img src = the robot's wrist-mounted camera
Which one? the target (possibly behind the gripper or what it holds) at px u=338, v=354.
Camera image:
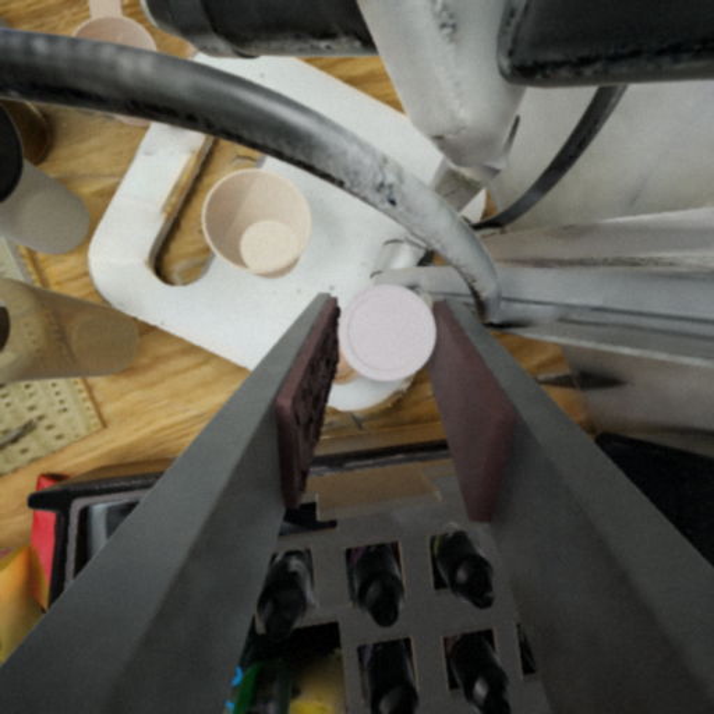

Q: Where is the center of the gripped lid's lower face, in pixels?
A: (385, 335)
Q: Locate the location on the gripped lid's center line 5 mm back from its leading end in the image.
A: (386, 332)
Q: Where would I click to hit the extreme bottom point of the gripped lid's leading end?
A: (386, 382)
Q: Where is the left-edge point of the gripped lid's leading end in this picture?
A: (339, 335)
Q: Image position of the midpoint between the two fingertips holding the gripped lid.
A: (385, 331)
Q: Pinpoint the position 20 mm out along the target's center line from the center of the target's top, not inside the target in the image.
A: (340, 352)
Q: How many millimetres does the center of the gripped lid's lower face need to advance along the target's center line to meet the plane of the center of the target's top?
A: Hard to tell when looking along the axis: roughly 31 to 44 mm. A side view would settle it.
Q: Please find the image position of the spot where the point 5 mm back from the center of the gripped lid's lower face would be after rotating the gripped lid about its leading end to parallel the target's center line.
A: (389, 333)
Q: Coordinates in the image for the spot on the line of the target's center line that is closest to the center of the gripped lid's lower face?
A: (342, 349)
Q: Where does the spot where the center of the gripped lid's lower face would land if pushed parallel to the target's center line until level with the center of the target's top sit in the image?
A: (369, 344)
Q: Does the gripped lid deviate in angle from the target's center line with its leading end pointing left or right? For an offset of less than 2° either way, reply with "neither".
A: right
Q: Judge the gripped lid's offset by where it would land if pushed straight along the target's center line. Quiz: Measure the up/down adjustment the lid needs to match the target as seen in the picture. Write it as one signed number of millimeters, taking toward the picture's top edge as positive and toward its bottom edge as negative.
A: -4 mm
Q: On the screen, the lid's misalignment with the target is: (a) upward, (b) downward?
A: (a) upward
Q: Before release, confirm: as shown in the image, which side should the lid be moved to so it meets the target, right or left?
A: Left
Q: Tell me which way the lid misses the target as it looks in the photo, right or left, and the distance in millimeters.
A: Right, 11 millimeters
